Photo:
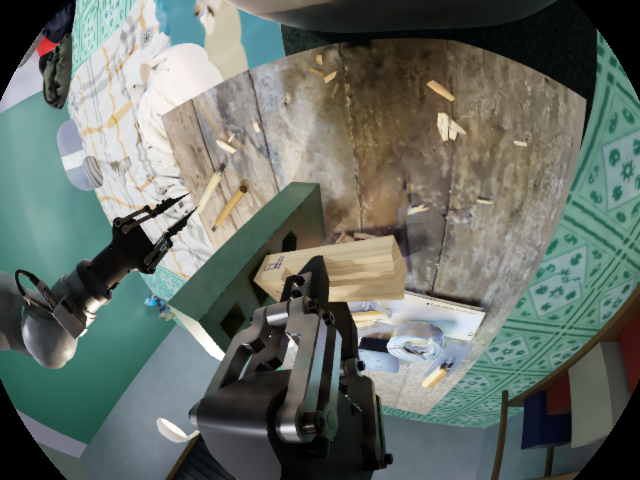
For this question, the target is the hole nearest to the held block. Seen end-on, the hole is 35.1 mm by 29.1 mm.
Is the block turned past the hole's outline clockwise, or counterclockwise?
counterclockwise

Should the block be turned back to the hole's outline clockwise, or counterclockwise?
clockwise

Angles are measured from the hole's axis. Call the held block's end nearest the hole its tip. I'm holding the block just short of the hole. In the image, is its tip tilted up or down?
Down

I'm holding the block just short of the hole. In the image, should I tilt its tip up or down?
Up

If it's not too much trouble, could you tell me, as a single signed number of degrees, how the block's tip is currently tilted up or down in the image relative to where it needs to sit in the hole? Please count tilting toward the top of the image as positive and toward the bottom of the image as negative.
-12.9°

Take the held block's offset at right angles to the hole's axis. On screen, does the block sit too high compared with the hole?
Yes

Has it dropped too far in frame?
No

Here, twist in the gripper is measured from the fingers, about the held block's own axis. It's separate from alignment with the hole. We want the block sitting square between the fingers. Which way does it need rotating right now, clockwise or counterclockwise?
It needs rotating clockwise, by 11.3°.

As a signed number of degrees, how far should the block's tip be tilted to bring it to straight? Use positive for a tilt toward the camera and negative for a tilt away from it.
+16.4°

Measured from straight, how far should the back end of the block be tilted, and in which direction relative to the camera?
16.4°, away from the camera

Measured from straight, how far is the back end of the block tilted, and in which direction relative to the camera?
16.4°, toward the camera
